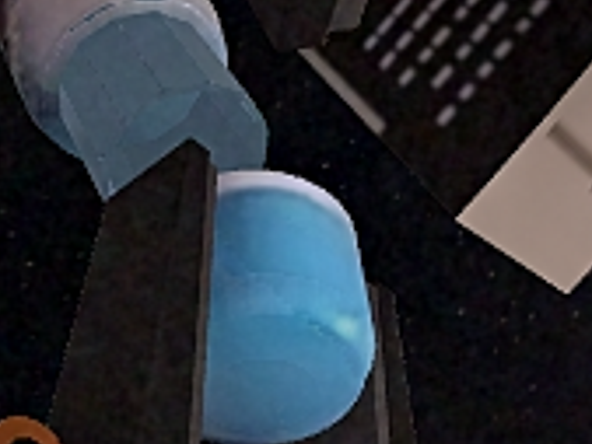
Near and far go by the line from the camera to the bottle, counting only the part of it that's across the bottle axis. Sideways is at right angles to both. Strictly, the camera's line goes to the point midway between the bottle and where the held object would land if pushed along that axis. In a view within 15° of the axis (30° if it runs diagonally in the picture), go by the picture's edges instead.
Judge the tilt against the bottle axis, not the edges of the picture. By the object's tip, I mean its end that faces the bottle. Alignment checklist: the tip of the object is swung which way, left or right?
right
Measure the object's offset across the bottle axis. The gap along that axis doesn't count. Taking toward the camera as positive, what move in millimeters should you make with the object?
13.1 mm
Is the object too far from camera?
Yes
